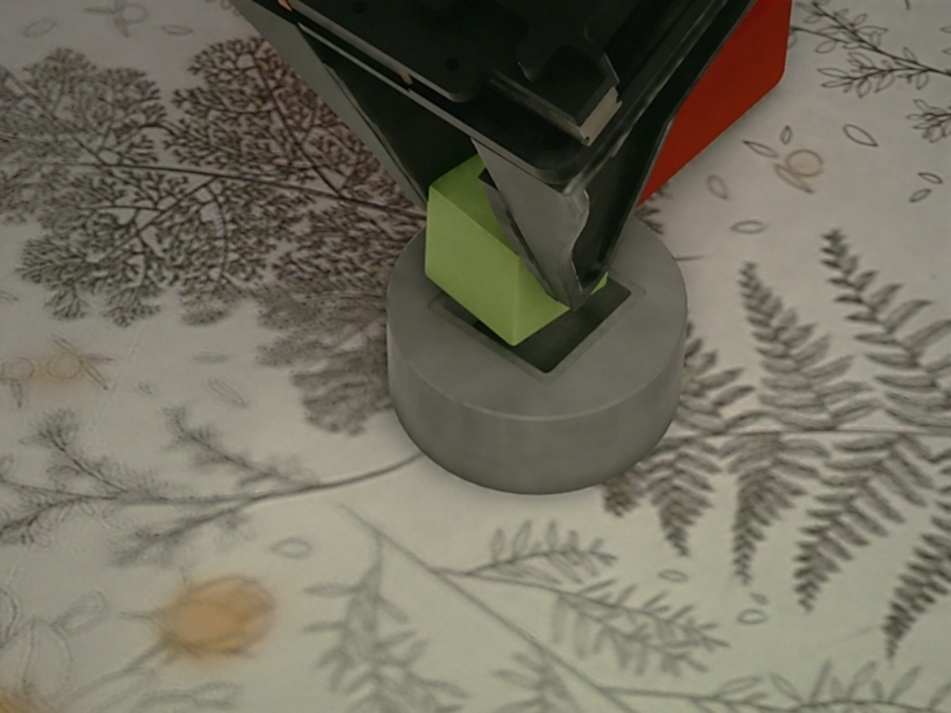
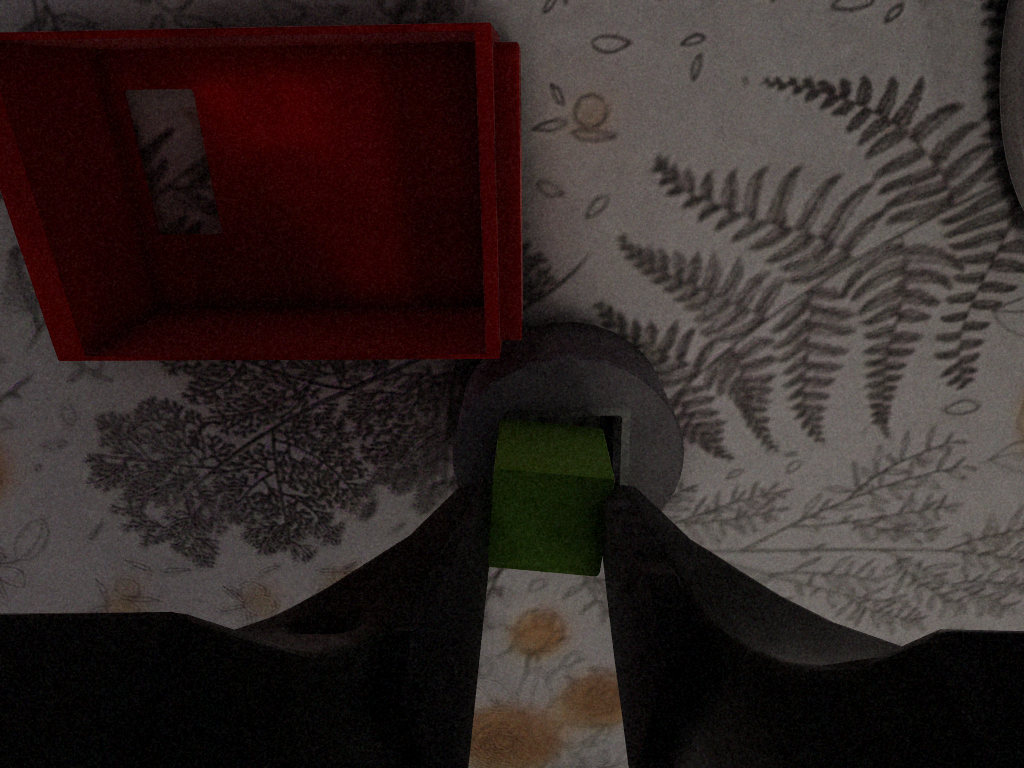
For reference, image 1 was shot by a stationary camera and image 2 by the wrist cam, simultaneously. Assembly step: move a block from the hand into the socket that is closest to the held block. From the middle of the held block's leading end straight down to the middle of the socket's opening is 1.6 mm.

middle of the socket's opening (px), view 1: (537, 299)
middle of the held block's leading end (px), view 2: (546, 467)
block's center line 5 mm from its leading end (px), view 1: (516, 262)
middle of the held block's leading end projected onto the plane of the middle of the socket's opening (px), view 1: (515, 285)
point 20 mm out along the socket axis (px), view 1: (538, 230)
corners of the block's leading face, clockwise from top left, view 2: (500, 417), (603, 426), (590, 515), (492, 506)
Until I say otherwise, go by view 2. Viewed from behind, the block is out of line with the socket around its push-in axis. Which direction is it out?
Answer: Clockwise
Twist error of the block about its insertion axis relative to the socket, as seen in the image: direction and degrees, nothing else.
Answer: clockwise 7°
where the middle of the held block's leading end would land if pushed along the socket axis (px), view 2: (546, 464)
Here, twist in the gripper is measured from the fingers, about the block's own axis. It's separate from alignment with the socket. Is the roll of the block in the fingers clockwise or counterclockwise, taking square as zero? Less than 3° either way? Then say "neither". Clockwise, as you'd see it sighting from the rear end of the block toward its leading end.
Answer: clockwise
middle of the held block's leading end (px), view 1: (515, 280)
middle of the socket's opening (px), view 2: (567, 463)
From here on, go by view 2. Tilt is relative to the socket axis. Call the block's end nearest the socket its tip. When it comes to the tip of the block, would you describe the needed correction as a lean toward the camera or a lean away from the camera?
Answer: Toward
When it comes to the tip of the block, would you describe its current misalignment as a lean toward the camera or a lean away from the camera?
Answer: Away
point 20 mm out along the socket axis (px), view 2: (572, 511)
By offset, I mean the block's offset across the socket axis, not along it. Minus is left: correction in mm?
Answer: 5.3 mm
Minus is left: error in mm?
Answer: -5.3 mm
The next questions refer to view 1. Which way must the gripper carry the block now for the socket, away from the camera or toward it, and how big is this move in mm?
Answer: Toward the camera, 3.2 mm.
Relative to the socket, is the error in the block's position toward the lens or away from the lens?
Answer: Away from the lens
